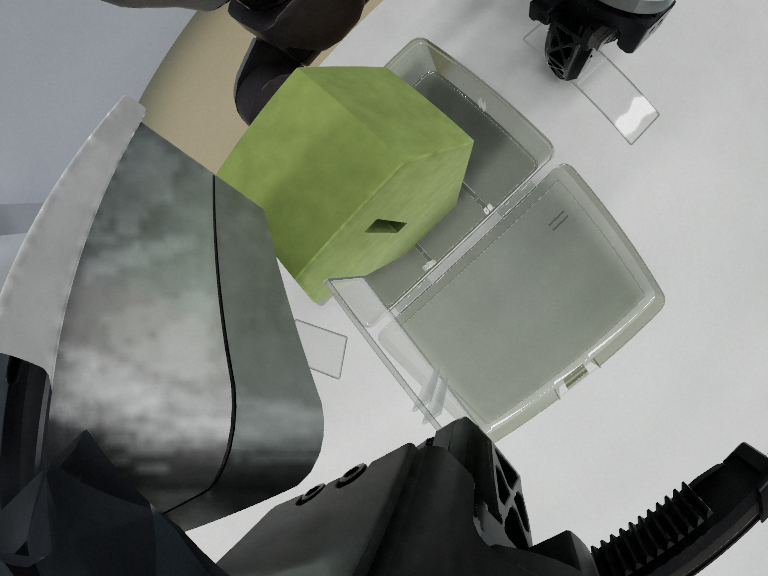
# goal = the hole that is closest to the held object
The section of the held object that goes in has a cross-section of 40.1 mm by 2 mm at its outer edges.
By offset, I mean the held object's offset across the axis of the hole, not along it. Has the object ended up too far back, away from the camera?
No
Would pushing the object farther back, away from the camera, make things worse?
No
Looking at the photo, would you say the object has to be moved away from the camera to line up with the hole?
Yes
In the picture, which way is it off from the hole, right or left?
left
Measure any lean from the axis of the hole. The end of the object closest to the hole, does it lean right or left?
It leans right.
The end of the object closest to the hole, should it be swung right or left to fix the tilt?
It should be swung left.
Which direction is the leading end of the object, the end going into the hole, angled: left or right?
right
